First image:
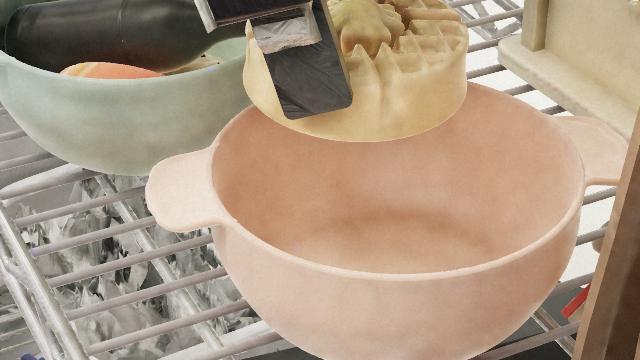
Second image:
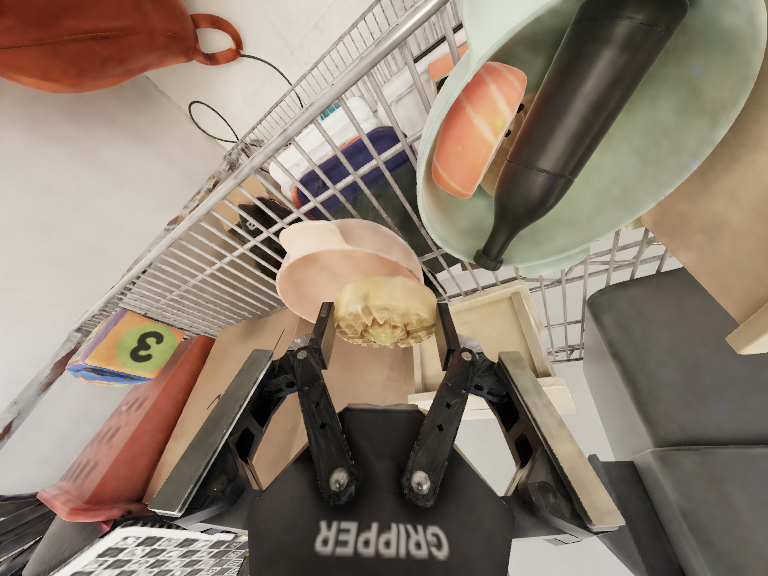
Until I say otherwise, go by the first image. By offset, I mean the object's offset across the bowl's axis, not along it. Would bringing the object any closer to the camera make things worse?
No

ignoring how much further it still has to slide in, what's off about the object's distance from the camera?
it's too far

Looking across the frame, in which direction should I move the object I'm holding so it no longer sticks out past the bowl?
To the right.

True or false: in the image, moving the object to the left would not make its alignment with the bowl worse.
False

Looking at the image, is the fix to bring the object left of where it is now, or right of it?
The fix is to bring it right.

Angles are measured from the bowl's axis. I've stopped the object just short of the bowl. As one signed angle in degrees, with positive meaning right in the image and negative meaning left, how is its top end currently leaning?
2°

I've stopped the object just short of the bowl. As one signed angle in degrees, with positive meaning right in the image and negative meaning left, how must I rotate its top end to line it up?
-2°
